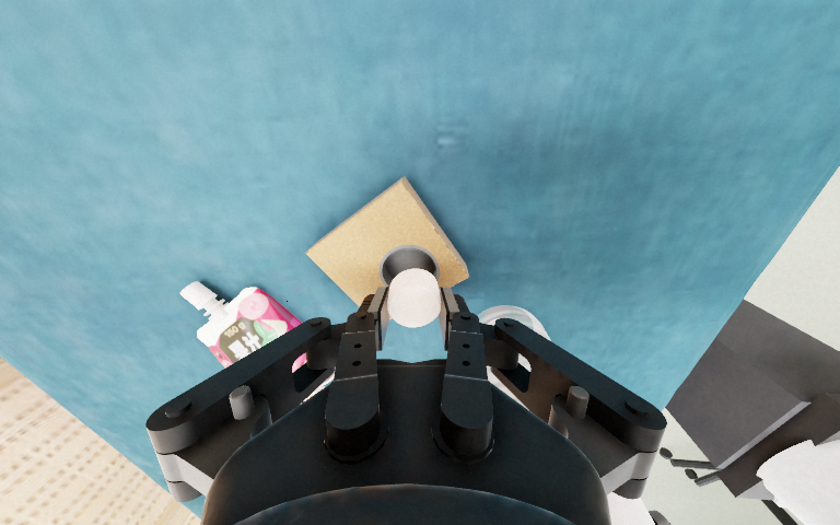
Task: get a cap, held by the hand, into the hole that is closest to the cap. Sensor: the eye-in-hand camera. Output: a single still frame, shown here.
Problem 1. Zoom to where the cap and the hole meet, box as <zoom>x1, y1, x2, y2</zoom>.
<zoom>350, 220, 490, 360</zoom>
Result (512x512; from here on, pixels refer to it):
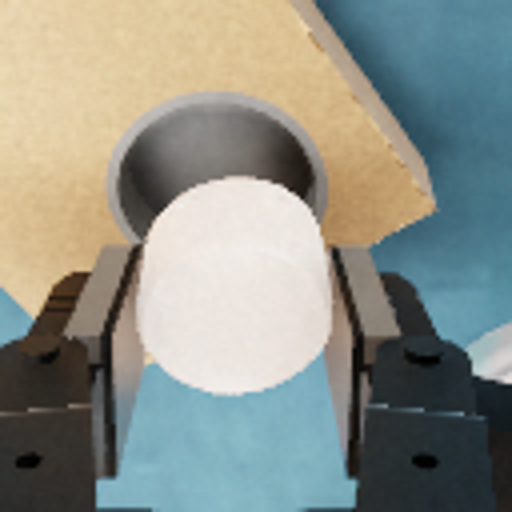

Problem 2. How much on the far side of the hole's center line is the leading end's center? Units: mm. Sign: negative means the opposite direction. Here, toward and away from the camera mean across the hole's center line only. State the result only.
6.2

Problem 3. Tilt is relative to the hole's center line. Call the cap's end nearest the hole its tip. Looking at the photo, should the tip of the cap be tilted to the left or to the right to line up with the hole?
To the right.

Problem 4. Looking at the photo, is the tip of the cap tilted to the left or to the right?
To the left.

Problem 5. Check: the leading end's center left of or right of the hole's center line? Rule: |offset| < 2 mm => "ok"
Right
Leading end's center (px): (234, 252)
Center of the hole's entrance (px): (216, 191)
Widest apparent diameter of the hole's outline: 199 px
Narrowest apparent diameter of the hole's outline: 170 px
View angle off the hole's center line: 31°
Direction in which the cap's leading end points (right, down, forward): [-0.02, -0.48, 0.87]
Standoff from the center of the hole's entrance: 9.9 mm
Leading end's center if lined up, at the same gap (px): (211, 220)
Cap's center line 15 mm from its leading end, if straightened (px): (228, 303)
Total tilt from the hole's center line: 4°
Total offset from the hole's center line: 7.8 mm
